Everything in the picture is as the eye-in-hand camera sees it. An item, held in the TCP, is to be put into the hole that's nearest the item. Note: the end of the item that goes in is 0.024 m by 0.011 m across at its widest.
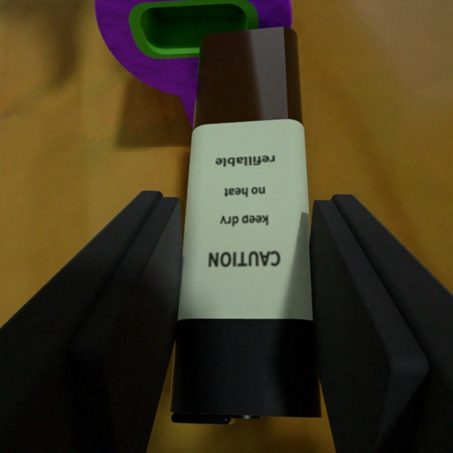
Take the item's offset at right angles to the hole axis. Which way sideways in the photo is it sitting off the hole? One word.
right
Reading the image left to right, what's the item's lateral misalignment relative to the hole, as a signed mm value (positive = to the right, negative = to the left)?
+13.6 mm
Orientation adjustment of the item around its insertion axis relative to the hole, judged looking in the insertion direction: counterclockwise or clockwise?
clockwise
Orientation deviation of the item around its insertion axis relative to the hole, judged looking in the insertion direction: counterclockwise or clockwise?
counterclockwise
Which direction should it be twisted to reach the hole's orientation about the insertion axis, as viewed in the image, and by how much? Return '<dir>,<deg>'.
clockwise,5
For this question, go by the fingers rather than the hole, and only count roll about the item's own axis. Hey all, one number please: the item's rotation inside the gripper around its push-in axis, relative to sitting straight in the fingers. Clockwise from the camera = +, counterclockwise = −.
-6°
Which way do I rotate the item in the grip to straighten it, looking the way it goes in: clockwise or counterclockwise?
clockwise
